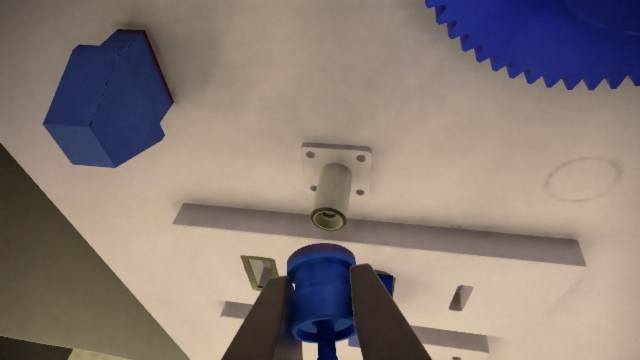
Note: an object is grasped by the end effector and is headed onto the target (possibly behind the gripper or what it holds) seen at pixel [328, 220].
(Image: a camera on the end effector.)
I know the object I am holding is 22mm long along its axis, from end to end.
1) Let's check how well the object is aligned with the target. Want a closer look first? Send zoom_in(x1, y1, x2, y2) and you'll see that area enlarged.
zoom_in(200, 120, 440, 360)
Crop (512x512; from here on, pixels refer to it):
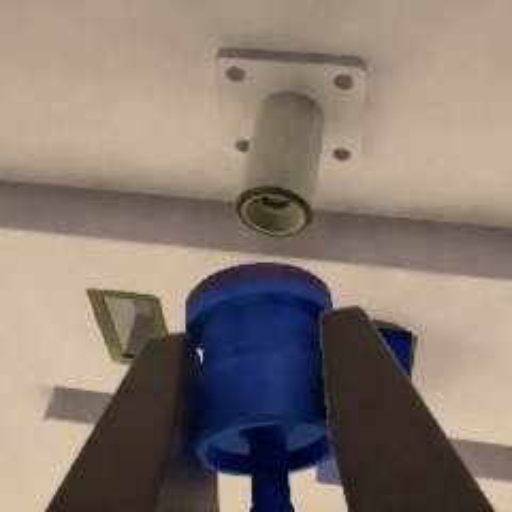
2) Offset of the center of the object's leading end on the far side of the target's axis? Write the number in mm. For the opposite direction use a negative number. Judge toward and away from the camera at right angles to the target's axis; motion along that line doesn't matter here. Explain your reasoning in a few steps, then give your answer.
Leading end at (258, 298), target at (273, 215)
Gap along the axis ≈ 10.1 mm
Pushed straight on, it lands at (272, 218)
Its miss has a component of 3.1 px away from the camera
Scale that way ≈ 5.49 px/mm
Offset = 3.1 / 5.49 = 0.6 mm
So: 0.6
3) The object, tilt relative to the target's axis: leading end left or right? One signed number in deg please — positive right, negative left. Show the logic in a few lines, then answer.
Leading end at (258, 298)
10 mm back along its center line: (264, 394)
If it were straight, that would be at (240, 392)
The difference has a component of 23.6 px right
At about 10.86 px/mm, that's 23.6 / 10.86 = 2.2 mm
Its rear end leans asin(2.2 / 10) = 13° that way, so its leading end points left
So: -13
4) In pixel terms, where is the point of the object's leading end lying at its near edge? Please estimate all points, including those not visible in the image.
(265, 258)
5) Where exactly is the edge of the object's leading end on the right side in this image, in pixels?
(329, 298)
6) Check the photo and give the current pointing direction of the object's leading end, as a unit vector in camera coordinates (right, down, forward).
[-0.06, -0.75, 0.66]
